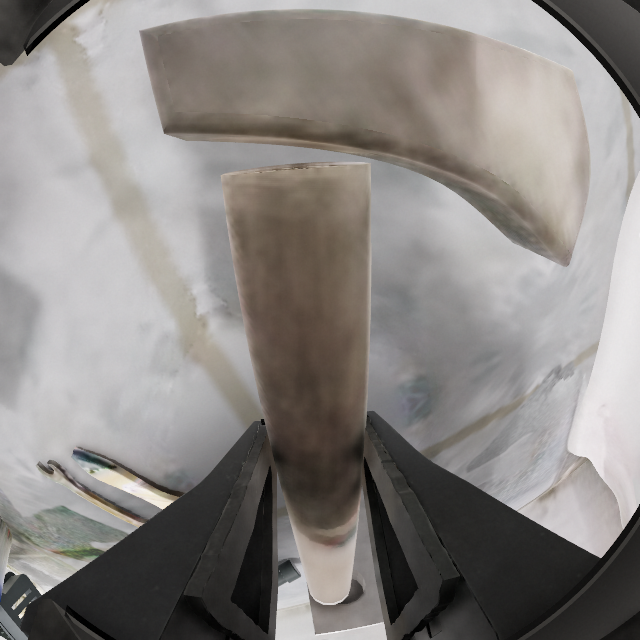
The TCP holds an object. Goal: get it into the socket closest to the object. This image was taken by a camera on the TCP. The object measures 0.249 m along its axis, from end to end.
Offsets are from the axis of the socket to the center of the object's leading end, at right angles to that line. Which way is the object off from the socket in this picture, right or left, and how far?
Left, 8.9 mm
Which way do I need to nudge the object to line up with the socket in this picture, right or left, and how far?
Right, 8.9 mm
